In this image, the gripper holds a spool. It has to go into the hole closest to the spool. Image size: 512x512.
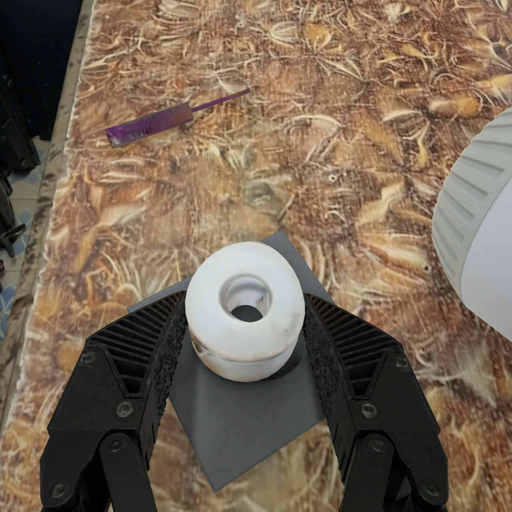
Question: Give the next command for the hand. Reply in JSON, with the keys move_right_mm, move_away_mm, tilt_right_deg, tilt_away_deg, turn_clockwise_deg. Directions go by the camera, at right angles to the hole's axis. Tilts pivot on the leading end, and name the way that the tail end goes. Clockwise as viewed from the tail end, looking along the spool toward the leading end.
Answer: {"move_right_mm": 7.1, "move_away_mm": 2.5, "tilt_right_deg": -1, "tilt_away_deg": -2, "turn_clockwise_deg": 0}
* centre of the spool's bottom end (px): (246, 323)
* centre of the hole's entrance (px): (260, 323)
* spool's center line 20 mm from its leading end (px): (247, 307)
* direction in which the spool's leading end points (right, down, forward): [-0.06, 0.50, 0.87]
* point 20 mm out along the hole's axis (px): (262, 309)
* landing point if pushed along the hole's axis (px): (245, 326)
